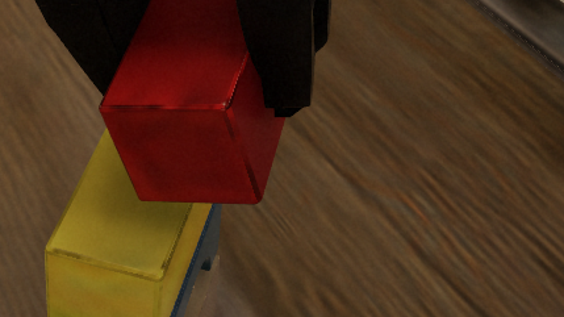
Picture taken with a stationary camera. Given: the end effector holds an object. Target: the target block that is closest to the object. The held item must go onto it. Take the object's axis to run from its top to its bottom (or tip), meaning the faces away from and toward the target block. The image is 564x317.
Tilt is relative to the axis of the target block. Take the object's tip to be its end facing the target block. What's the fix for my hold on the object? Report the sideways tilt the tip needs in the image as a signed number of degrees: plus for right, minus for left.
-18°
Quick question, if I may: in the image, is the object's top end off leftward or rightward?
It is off 18° leftward.
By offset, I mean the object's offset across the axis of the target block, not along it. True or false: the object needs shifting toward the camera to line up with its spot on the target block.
True
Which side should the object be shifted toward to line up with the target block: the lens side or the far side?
the lens side
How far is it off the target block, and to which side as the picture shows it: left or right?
21 mm to the right
